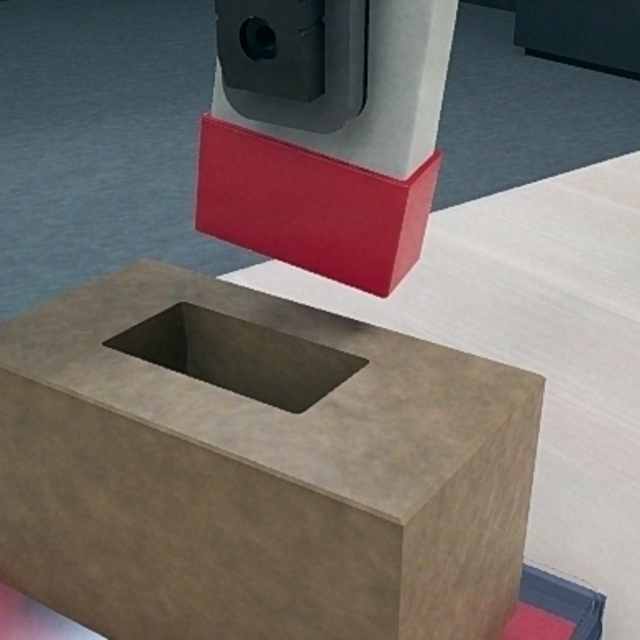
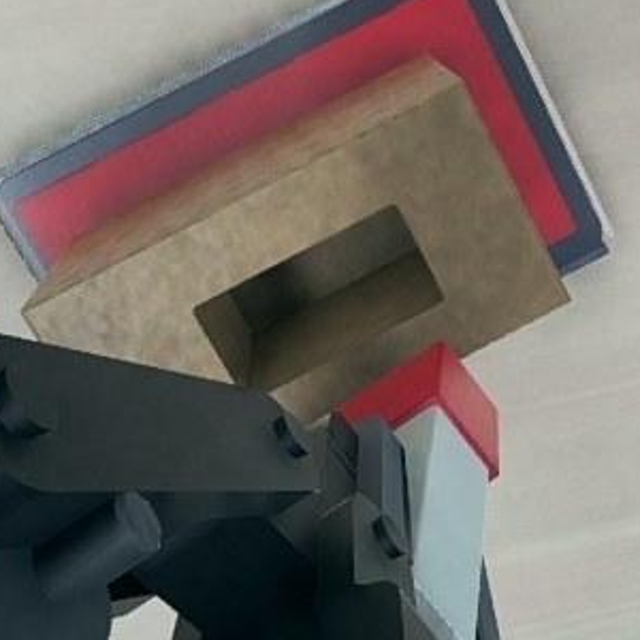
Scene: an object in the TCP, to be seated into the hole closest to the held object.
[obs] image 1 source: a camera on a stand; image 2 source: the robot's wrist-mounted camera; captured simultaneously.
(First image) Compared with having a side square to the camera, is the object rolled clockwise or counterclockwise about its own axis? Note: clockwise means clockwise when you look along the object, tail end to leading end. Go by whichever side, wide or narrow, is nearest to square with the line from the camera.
clockwise
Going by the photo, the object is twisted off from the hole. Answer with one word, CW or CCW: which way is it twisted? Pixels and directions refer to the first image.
CCW
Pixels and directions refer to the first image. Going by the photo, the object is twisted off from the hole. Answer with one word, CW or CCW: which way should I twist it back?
CW
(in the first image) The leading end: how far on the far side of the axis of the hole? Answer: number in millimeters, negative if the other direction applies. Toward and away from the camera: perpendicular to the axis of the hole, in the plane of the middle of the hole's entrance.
18.6
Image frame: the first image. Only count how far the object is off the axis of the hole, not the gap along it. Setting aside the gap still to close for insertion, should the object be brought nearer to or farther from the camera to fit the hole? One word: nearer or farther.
nearer
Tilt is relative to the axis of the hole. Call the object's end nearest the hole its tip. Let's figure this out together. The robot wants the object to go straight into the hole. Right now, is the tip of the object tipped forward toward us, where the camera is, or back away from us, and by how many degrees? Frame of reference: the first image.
Back away from us, 8.4 degrees.
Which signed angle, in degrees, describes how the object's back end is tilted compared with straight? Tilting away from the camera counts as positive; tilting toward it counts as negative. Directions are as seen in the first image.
-8.4°
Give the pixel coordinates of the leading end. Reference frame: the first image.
(308, 244)
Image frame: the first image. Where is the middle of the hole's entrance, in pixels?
(234, 352)
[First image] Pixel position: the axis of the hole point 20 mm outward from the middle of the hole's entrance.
(229, 243)
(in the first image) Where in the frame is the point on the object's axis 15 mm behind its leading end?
(318, 170)
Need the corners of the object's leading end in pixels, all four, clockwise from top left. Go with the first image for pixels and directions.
(192, 230), (239, 194), (420, 258), (386, 300)
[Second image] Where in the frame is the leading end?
(385, 431)
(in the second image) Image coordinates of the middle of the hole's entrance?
(320, 304)
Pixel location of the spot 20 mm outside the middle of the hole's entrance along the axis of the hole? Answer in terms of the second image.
(324, 342)
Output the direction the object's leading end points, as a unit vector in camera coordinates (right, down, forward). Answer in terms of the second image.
[0.07, -0.25, 0.97]
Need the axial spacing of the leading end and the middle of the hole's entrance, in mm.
12.1
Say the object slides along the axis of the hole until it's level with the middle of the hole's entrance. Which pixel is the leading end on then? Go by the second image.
(379, 403)
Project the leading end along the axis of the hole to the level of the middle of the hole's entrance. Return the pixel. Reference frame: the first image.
(309, 304)
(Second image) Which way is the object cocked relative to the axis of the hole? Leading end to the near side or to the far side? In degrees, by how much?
1.1° to the near side
